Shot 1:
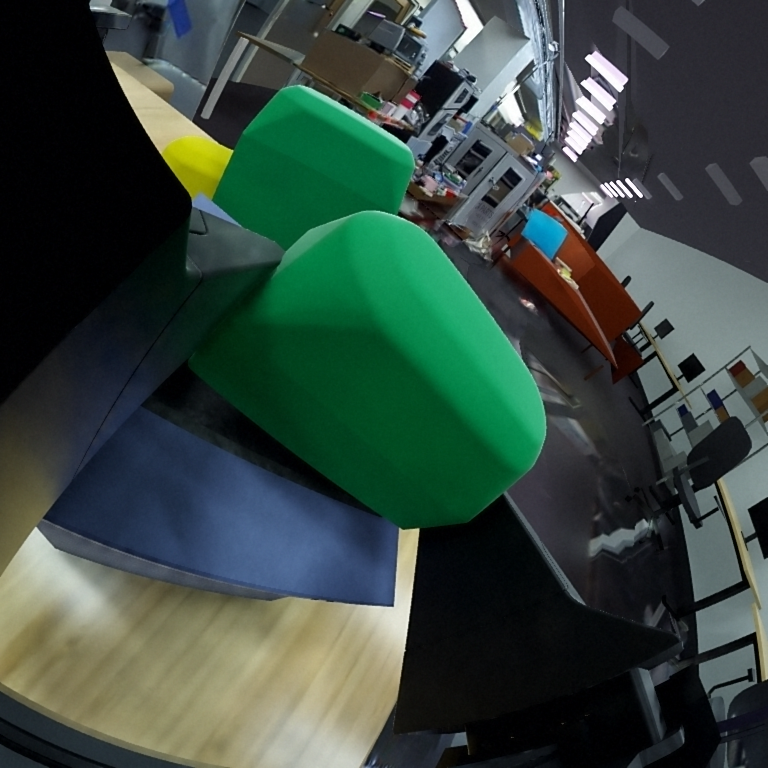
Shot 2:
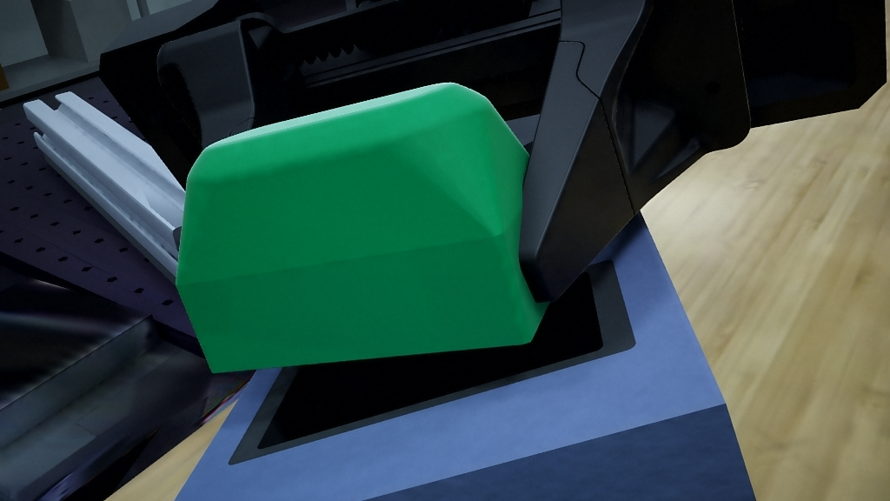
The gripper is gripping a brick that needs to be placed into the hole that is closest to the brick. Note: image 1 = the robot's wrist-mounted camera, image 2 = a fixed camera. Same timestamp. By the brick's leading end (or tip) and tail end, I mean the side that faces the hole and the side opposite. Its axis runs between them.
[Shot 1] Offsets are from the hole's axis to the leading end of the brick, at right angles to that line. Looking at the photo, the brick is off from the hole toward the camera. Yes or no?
No
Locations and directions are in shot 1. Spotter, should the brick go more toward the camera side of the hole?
Yes
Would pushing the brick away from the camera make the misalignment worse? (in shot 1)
Yes
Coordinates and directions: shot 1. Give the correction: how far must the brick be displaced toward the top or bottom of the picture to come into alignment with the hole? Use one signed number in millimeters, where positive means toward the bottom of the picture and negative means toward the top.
-4.8 mm
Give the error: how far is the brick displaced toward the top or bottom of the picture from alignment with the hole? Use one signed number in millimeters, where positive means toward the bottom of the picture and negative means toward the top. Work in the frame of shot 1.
+4.8 mm
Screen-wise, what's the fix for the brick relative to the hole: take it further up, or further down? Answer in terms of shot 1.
Take it further up on the screen.
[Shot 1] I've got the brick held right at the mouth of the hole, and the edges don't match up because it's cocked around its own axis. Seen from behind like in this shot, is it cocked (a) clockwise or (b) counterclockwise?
a
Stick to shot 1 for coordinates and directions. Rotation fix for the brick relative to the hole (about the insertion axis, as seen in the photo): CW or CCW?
CCW
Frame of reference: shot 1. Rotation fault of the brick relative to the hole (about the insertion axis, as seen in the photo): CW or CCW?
CW
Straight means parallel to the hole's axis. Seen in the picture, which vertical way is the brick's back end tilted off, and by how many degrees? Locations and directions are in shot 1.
Up, 3°
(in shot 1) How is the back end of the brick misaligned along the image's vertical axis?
Tilted up
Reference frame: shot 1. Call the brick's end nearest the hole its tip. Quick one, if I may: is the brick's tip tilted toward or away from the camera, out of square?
Away
